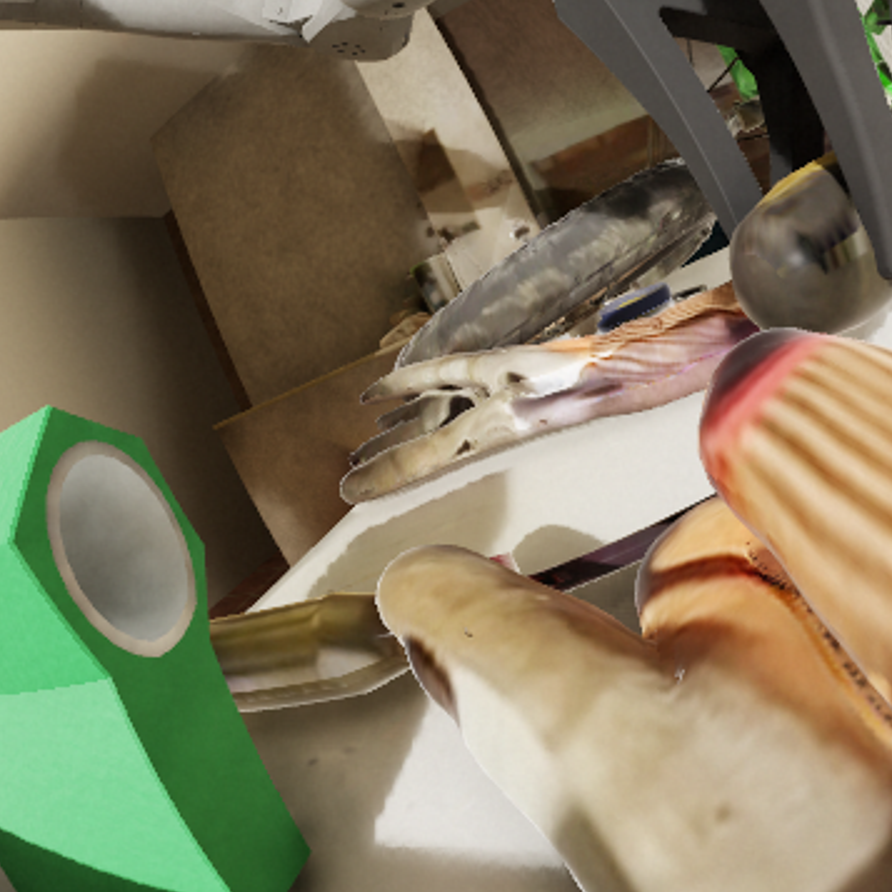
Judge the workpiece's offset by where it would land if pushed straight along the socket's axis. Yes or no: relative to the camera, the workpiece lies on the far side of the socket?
No
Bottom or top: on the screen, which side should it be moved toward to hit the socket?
top
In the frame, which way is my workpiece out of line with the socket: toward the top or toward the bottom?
bottom
